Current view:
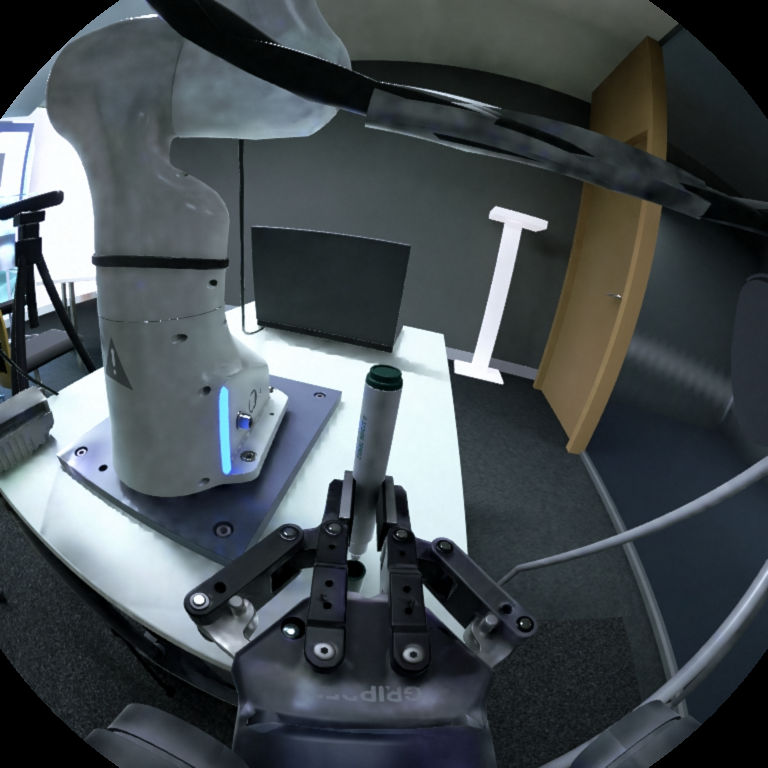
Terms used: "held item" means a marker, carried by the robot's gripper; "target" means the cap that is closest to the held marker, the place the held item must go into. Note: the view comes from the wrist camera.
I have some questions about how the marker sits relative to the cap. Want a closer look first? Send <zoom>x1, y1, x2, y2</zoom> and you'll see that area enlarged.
<zoom>330, 500, 430, 600</zoom>
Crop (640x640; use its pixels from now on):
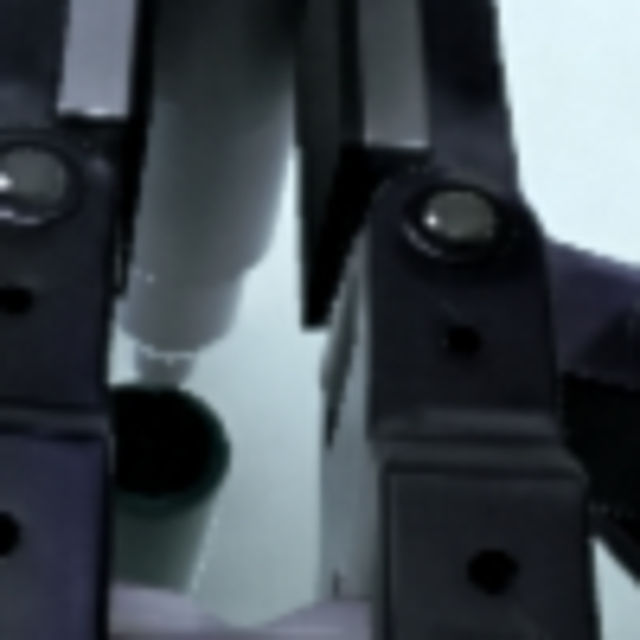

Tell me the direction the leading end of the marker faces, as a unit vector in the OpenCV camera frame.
[-0.15, 0.90, 0.42]

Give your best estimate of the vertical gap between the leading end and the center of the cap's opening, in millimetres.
3 mm

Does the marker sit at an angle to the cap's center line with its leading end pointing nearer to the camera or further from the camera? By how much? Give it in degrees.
0°

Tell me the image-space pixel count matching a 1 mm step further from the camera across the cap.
7.6

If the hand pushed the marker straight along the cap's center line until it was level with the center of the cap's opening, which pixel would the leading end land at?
[156, 398]

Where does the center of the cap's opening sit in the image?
[150, 443]

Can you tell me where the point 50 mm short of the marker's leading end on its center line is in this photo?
[208, 84]

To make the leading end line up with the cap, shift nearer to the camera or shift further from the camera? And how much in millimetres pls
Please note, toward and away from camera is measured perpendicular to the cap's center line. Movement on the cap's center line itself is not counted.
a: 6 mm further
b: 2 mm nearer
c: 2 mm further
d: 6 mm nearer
d

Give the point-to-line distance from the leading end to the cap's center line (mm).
6 mm
